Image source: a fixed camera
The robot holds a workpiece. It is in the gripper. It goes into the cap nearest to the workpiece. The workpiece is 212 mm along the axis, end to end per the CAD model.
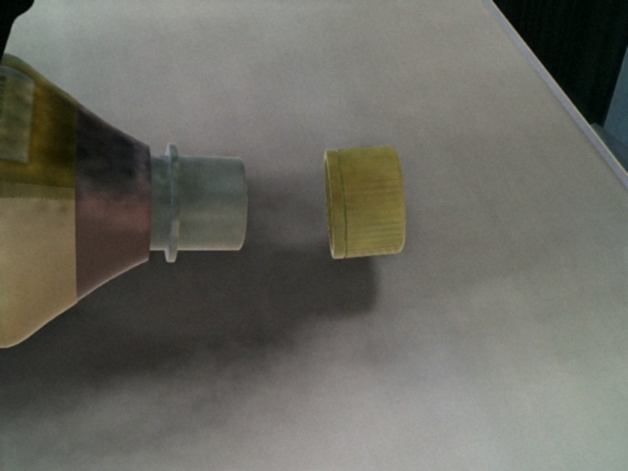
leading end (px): [240, 203]
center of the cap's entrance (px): [328, 204]
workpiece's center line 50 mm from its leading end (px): [50, 201]
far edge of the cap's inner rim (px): [326, 204]
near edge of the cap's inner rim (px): [331, 204]
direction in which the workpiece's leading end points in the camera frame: [0.97, 0.00, 0.24]
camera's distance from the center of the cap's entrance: 24.3 cm
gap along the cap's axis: 24.4 mm
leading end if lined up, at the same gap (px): [241, 210]
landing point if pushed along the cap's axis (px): [328, 197]

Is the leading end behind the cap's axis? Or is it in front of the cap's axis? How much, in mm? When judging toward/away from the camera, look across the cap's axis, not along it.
Can't tell exactly from this view: probably between 7.0 mm in front and 14.0 mm behind. A closer look or another angle would help.

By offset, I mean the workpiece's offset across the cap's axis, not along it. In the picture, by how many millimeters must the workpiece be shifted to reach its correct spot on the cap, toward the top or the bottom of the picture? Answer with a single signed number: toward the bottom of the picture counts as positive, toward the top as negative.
+2.0 mm

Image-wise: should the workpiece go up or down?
Down

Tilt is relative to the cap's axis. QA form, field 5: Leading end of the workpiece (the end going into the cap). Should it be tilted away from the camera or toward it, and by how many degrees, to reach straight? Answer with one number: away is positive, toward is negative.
-12°

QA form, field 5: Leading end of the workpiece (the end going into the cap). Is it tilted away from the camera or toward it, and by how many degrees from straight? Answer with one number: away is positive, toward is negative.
12°

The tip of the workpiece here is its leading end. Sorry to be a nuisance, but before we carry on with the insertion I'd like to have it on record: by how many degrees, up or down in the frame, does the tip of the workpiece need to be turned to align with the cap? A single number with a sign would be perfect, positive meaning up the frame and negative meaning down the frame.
+5°

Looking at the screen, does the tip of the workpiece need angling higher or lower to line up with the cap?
Higher
